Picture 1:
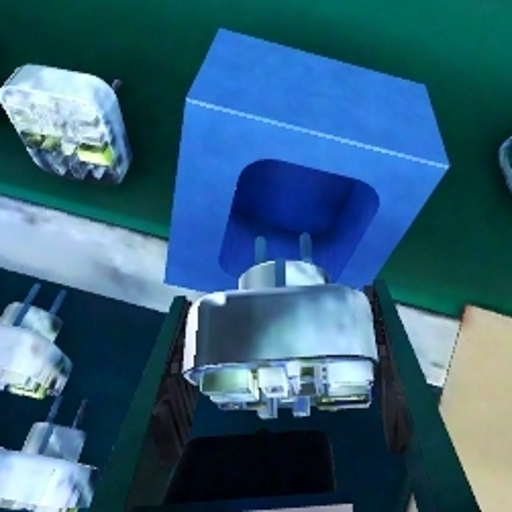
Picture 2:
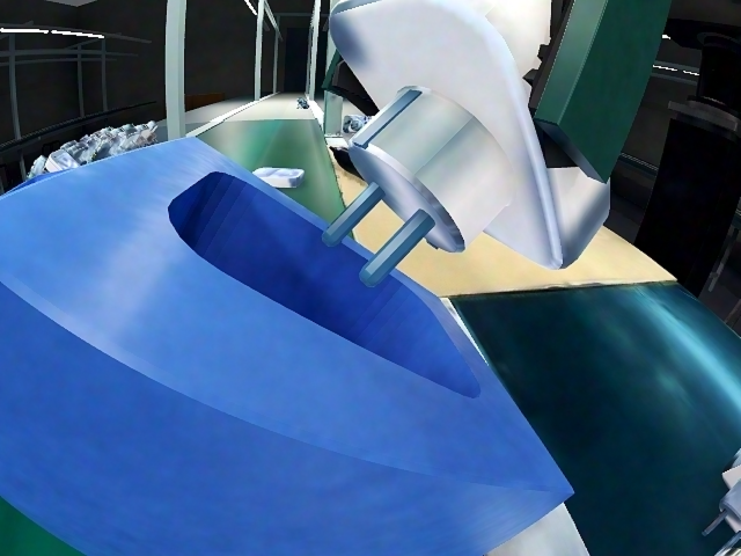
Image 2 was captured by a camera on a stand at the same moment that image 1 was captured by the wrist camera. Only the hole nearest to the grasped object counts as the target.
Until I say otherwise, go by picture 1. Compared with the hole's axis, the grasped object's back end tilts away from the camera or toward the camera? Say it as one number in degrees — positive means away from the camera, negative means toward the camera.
+12

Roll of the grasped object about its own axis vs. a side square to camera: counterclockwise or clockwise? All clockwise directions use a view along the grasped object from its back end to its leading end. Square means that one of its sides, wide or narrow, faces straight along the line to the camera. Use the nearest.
Counterclockwise

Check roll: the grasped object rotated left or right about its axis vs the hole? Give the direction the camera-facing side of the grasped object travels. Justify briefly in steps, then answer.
Across its leading end, its midline runs from (256, 237) to (309, 233)
Matched to the hole, that would run from (256, 233) to (308, 237)
So it's rolled about 19° left
=> Left

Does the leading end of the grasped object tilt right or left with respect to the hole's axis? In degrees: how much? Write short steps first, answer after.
Leading end at (282, 235)
50 mm back along its center line: (287, 360)
If it were straight, that would be at (269, 349)
The difference has a component of 19.6 px right
At about 2.87 px/mm, that's 19.6 / 2.87 = 6.8 mm
Its back end leans asin(6.8 / 50) = 8° that way, so its leading end points left
=> 8° left

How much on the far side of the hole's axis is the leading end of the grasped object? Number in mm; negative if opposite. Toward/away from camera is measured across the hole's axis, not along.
-4.8

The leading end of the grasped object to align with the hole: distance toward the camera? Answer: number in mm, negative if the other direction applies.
-4.8
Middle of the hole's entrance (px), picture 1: (292, 236)
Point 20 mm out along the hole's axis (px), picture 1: (288, 274)
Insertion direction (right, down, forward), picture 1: [0.08, -0.64, 0.76]
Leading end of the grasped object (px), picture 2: (342, 261)
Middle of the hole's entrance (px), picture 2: (342, 275)
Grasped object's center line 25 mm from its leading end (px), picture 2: (418, 183)
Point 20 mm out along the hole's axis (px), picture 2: (393, 209)
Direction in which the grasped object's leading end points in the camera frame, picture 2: [-0.69, 0.72, 0.01]
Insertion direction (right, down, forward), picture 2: [-0.61, 0.76, 0.24]
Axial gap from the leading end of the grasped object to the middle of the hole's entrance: 4.3 mm
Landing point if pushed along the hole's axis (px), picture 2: (331, 276)
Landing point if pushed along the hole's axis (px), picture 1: (283, 227)
